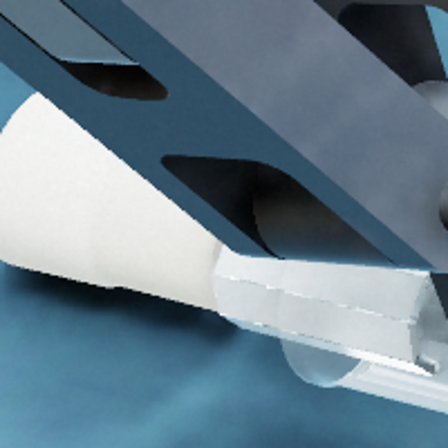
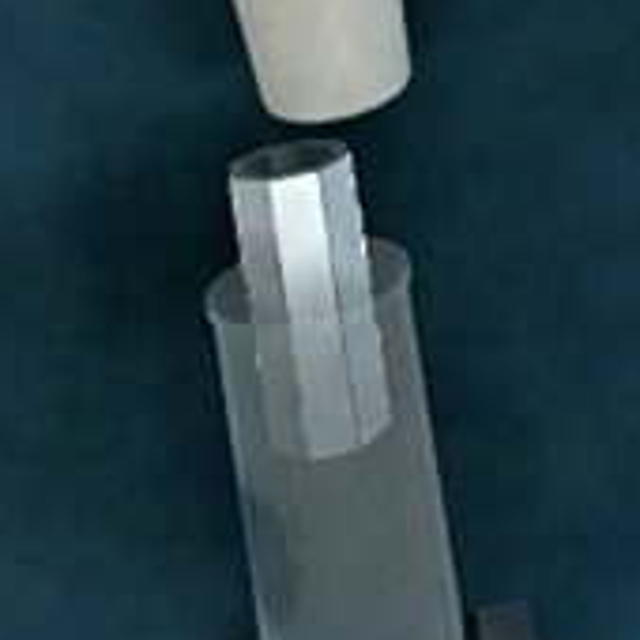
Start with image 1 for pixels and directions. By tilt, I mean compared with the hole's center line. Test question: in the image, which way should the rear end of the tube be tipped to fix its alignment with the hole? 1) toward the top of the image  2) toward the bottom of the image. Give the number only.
2
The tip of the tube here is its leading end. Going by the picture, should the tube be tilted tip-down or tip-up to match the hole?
tip-up
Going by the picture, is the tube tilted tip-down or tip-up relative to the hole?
tip-down
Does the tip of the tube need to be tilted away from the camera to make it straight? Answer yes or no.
no
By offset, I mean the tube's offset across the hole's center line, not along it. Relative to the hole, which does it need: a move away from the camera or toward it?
away
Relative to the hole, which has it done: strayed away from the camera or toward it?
toward
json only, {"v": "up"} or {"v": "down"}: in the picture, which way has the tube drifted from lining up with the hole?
{"v": "down"}
